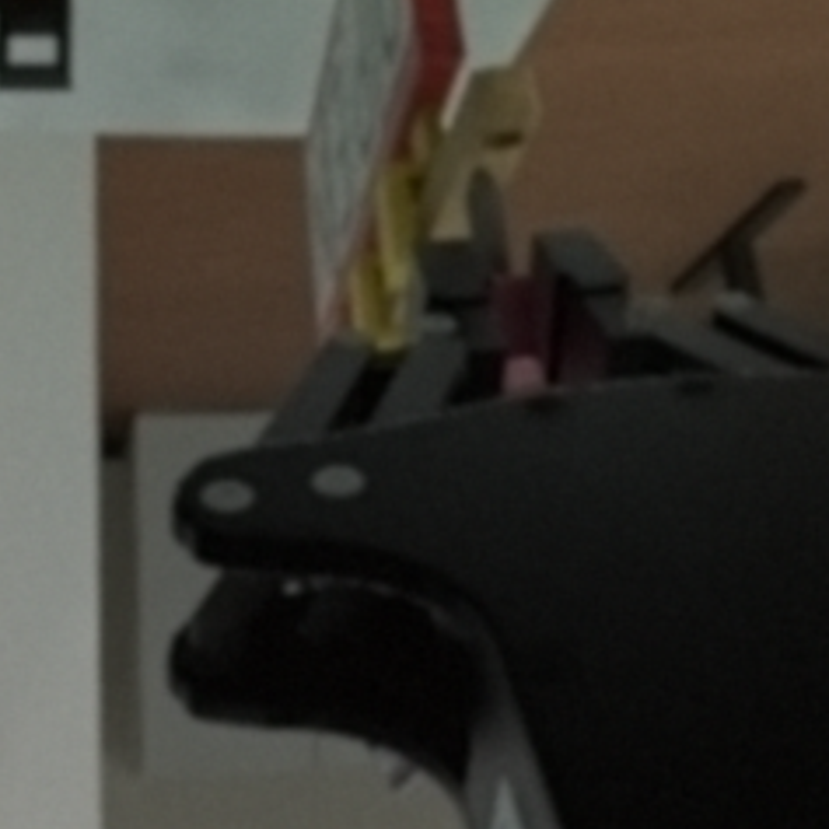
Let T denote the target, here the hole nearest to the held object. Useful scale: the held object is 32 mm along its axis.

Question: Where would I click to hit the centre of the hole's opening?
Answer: [500, 140]
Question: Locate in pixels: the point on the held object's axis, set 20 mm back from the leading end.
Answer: [495, 296]
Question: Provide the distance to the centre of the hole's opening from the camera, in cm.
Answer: 22.2 cm
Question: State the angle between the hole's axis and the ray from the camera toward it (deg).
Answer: 67°
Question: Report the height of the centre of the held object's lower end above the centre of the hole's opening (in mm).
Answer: 4 mm
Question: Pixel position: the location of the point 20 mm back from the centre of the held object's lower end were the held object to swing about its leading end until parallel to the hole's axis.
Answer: [499, 296]
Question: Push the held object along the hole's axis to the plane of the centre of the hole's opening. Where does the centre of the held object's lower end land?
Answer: [475, 140]
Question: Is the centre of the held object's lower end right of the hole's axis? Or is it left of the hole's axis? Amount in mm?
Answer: left, 4 mm
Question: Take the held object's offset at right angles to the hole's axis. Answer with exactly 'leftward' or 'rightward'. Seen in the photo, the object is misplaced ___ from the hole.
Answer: leftward
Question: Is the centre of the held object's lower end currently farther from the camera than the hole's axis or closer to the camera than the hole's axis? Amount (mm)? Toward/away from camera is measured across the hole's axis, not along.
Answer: closer, 2 mm
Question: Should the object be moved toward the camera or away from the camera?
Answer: away from the camera
